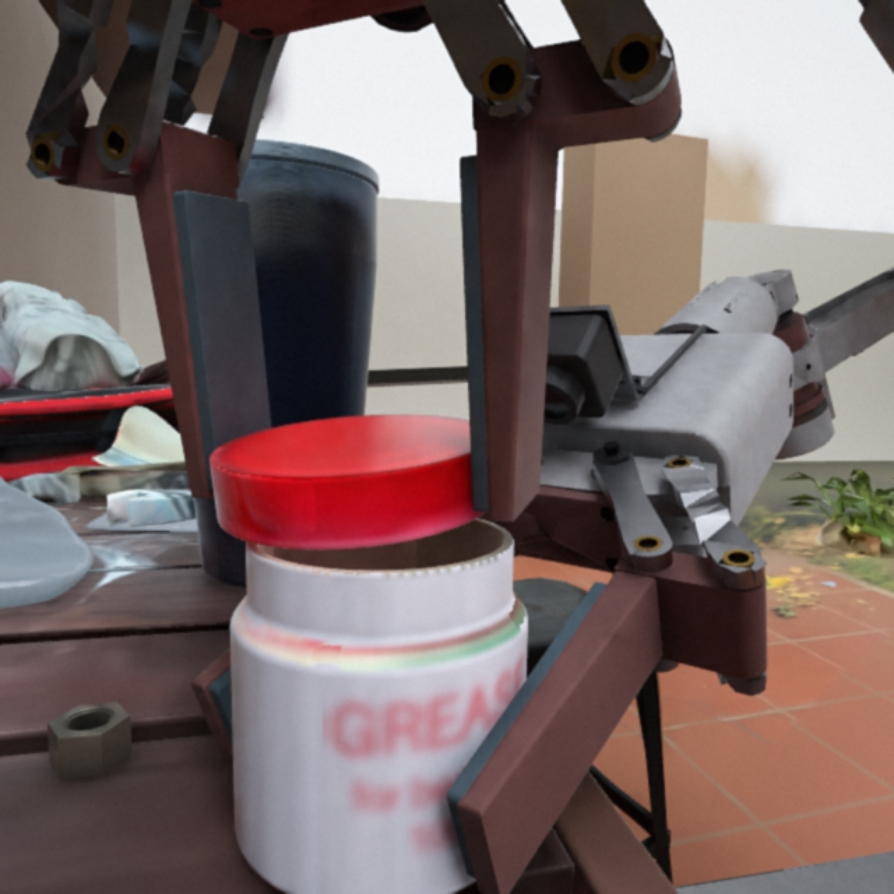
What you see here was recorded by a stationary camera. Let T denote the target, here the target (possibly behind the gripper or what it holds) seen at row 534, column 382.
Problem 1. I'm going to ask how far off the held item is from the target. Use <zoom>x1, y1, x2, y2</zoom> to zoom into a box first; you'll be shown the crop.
<zoom>130, 270, 610, 750</zoom>
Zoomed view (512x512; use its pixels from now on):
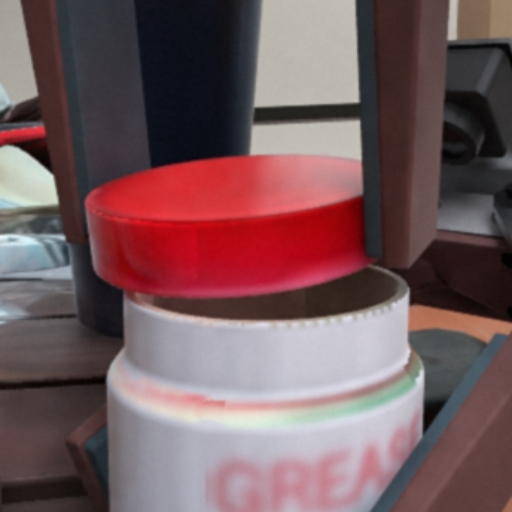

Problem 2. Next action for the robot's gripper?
Swing the held item's rear end 5° right and 6° farther from the camera, pivoting on its lower end. Move the held item 4 mm right and 7 mm closer to the camera. Then slide it straight on.
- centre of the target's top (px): (268, 282)
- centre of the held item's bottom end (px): (246, 244)
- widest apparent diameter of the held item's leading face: 300 px
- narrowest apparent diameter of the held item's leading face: 88 px
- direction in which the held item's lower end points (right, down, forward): [0.05, 0.97, 0.22]
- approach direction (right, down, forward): [-0.02, 0.99, 0.12]
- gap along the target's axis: 5 mm
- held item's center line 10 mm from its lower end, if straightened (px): (246, 192)
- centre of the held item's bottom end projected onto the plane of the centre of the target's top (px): (246, 272)
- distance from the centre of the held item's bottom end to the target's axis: 9 mm
